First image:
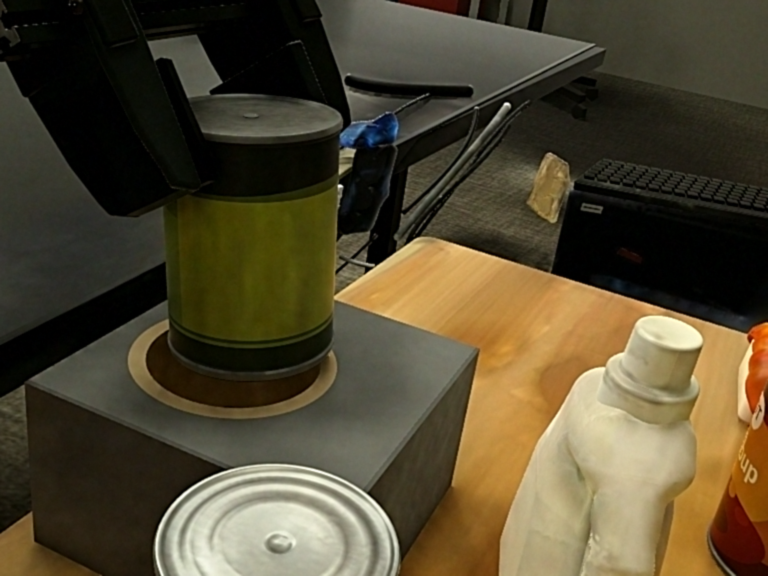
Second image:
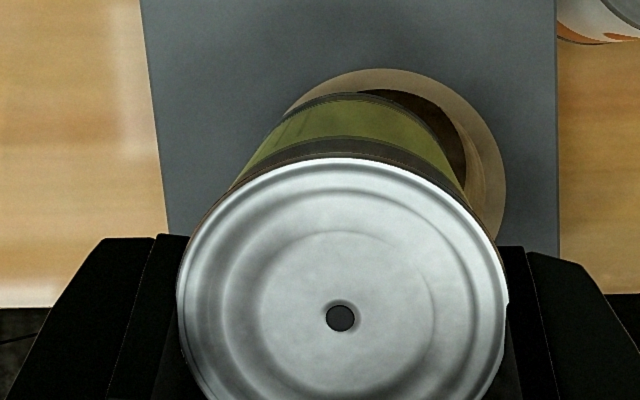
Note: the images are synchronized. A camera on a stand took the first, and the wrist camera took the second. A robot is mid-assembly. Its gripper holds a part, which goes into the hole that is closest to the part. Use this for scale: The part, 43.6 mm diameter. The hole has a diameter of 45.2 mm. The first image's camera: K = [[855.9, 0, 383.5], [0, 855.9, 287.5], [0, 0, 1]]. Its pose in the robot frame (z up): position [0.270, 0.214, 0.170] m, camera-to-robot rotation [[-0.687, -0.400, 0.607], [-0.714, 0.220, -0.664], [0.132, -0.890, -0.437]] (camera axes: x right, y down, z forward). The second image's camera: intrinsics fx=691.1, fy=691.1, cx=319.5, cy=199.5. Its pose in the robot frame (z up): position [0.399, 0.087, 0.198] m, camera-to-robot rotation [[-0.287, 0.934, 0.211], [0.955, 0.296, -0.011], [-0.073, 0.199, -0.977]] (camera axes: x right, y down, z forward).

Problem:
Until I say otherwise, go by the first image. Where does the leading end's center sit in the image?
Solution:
(252,340)

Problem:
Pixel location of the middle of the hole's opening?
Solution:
(234,358)

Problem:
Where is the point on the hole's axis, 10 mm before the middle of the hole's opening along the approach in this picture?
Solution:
(237,325)

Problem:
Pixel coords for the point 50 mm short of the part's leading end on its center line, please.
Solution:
(251,157)

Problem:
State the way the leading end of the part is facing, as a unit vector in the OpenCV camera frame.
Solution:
[-0.06, 0.91, 0.41]

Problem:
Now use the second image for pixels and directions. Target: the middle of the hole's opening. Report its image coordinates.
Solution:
(379,194)

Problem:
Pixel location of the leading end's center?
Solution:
(350,194)

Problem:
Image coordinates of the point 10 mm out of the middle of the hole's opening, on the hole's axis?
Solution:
(380,204)

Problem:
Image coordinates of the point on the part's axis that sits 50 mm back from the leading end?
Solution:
(342,287)

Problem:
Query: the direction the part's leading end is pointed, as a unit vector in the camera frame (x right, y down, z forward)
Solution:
[0.06, -0.28, 0.96]

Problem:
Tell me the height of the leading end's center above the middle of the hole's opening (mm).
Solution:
3 mm

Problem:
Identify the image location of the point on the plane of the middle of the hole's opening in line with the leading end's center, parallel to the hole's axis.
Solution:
(350,191)

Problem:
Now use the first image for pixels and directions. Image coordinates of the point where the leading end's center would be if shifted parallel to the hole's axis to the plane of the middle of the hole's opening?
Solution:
(251,349)

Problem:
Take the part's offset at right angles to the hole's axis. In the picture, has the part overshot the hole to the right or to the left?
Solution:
It has overshot to the right.

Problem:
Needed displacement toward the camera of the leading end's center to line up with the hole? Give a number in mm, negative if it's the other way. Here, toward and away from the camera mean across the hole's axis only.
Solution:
5

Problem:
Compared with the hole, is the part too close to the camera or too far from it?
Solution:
Too far

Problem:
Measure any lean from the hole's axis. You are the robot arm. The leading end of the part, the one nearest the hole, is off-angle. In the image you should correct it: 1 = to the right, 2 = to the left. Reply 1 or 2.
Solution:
2

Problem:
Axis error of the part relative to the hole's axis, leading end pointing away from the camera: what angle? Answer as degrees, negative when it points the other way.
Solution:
-2

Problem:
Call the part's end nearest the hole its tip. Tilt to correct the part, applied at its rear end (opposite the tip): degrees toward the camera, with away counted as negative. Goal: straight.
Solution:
2°

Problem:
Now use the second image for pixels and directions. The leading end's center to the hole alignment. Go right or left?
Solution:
Right

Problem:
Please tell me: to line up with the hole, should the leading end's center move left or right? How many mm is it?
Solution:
Right, 6 mm

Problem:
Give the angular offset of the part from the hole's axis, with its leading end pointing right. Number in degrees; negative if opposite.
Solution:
-1

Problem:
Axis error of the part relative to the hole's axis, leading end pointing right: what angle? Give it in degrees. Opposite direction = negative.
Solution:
-1
